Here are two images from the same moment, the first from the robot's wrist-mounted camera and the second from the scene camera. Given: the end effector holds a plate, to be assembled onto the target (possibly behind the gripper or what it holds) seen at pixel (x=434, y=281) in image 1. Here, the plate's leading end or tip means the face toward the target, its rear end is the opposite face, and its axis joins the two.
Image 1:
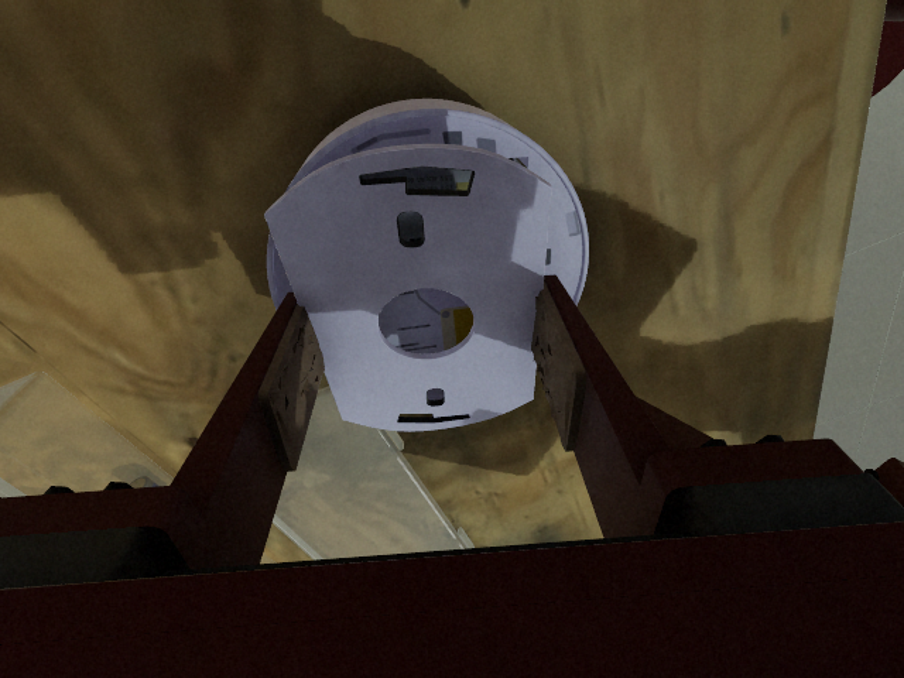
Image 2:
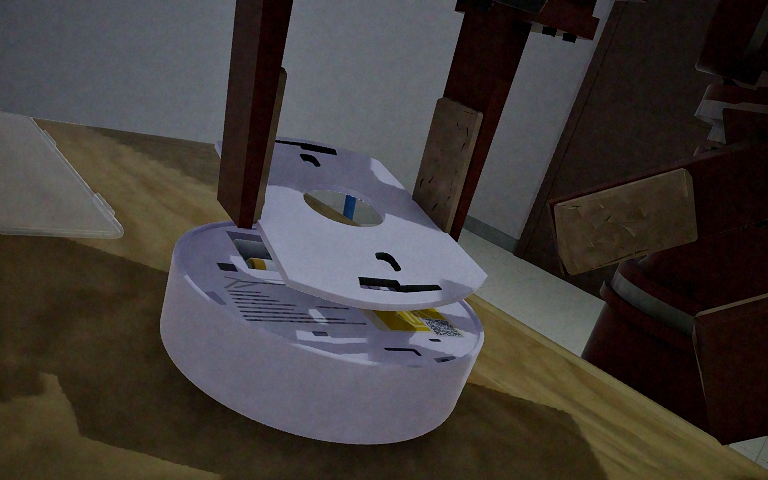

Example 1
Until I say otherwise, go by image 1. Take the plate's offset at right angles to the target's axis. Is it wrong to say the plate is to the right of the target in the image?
Yes

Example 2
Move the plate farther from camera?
Yes

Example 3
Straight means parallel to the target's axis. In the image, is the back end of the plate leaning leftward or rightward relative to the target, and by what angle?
Leftward, 5°

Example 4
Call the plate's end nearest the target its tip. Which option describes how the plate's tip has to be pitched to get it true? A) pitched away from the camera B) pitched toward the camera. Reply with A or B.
A

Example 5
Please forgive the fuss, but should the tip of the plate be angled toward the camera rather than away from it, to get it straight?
No

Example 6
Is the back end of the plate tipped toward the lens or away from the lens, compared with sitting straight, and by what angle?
Away from the lens, 10°
